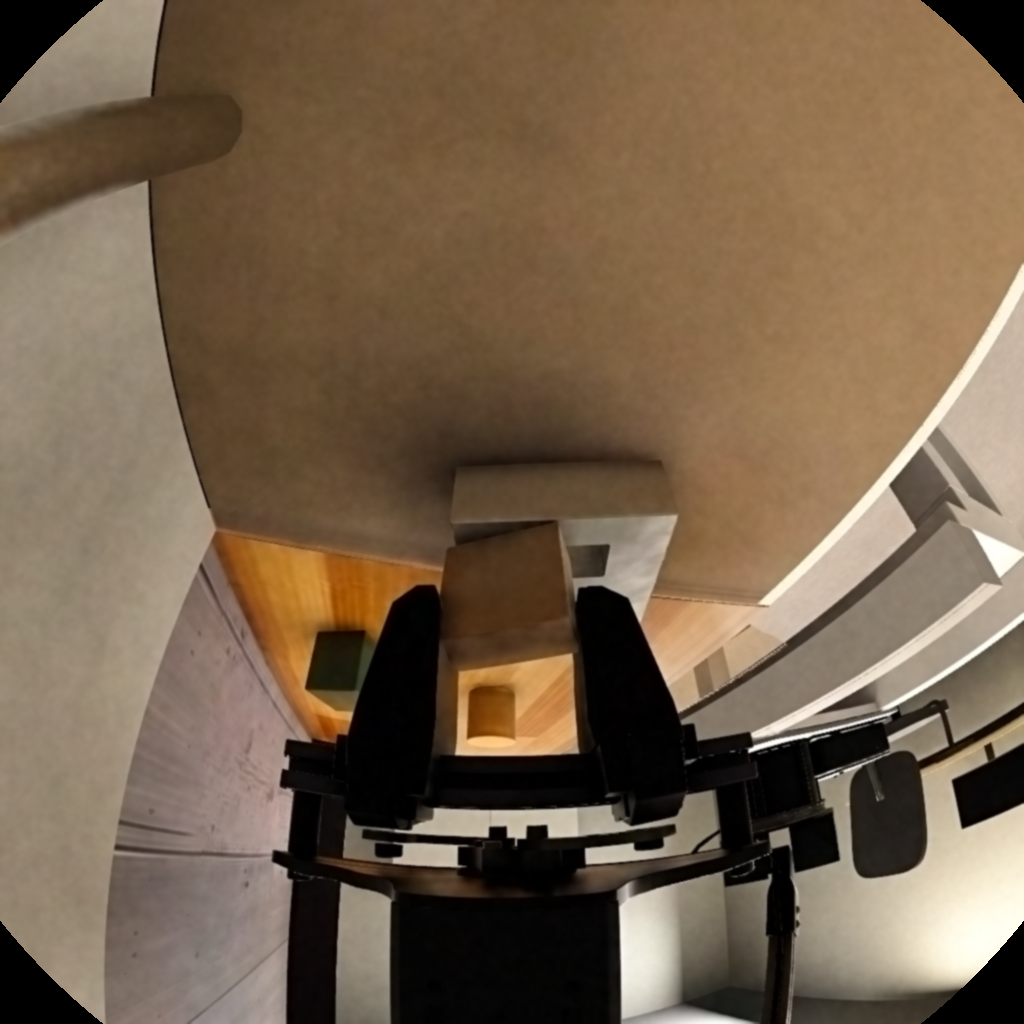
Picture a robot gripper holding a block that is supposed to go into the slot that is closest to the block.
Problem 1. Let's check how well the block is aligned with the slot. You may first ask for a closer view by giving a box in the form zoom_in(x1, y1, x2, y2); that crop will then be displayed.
zoom_in(310, 380, 720, 790)
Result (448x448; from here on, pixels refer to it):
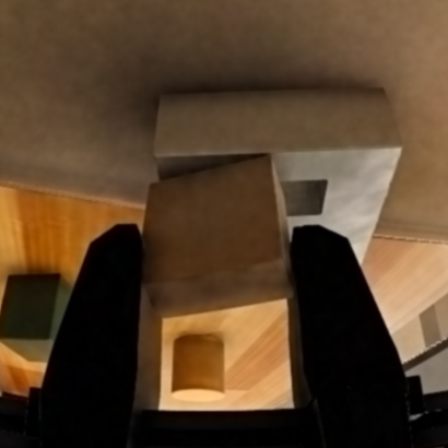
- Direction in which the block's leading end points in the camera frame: [0.00, -0.64, 0.77]
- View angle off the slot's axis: 54.0°
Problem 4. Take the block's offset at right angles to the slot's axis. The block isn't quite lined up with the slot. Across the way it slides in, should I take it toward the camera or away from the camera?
away
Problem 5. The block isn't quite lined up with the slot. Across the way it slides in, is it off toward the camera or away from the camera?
toward
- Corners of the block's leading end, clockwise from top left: (148, 182), (270, 153), (284, 195), (170, 220)
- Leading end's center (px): (217, 189)
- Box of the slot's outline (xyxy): [202, 179, 328, 219]
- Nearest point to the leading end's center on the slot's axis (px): (265, 206)
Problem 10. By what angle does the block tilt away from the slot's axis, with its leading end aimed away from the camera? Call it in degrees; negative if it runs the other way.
7.4
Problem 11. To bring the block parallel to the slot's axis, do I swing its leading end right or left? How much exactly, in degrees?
Right, 0.2°
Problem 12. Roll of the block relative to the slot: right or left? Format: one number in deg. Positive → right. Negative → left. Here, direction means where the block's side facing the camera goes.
-14.9
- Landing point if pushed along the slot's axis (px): (217, 183)
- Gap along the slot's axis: 1.8 mm
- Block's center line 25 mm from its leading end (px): (216, 276)
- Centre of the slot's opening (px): (265, 200)
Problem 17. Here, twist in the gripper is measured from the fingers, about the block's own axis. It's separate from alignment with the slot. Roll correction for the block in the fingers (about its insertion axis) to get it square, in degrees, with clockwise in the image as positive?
14.5°
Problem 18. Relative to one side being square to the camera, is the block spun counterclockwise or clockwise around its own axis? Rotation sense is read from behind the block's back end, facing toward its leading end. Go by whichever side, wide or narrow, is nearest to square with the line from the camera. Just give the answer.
Counterclockwise
